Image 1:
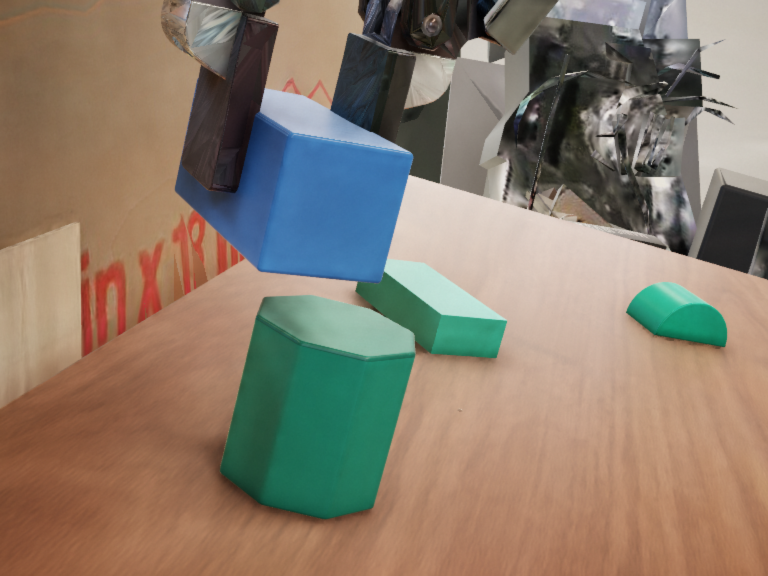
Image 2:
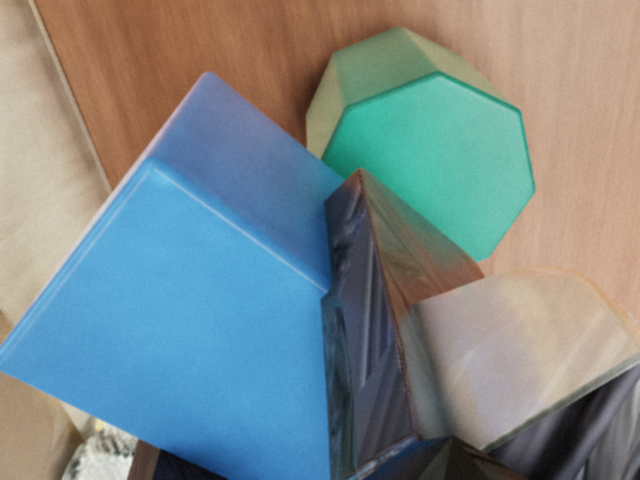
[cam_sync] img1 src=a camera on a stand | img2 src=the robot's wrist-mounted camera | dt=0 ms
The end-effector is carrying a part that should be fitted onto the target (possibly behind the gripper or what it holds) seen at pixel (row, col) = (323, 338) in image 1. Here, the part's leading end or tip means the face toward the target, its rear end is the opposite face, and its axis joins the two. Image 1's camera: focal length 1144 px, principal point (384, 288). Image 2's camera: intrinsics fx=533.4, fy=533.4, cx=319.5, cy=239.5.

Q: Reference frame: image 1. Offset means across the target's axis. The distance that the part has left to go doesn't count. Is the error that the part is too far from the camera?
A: Yes
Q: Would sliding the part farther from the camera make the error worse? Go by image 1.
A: Yes
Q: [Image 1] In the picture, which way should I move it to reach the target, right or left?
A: right
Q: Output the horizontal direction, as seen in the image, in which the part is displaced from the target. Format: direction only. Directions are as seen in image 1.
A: left
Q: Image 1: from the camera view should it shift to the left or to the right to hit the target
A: to the right
